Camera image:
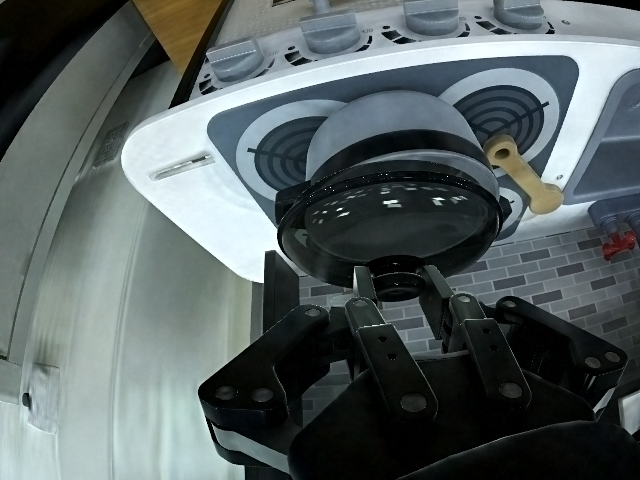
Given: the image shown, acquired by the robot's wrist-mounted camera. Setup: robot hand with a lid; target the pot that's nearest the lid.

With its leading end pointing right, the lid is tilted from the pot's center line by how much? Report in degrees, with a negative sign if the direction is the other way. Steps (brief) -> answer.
Leading end at [390, 225]
30 mm back along its center line: [394, 277]
If it were straight, that would be at [398, 276]
The difference has a component of 3.4 px left
At about 1.97 px/mm, that's 3.4 / 1.97 = 1.7 mm
Its rear end leans asin(1.7 / 30) = 3° that way, so its leading end points right
Final answer: 3
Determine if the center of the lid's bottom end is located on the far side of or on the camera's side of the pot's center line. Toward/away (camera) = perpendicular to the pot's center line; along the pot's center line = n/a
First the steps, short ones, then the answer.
Leading end at [390, 225], pot at [405, 221]
Gap along the axis ≈ 14.2 mm
Pushed straight in, it lands at [386, 203]
Its miss has a component of 20.8 px towards the camera
Scale that way ≈ 0.88 px/mm
Offset = 20.8 / 0.88 = 23.6 mm
Final answer: Camera's side
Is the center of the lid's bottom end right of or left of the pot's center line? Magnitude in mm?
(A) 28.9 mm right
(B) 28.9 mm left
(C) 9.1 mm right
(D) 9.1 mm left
D
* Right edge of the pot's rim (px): [494, 204]
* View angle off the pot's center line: 60 degrees
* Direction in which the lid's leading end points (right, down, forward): [0.01, -0.89, 0.45]
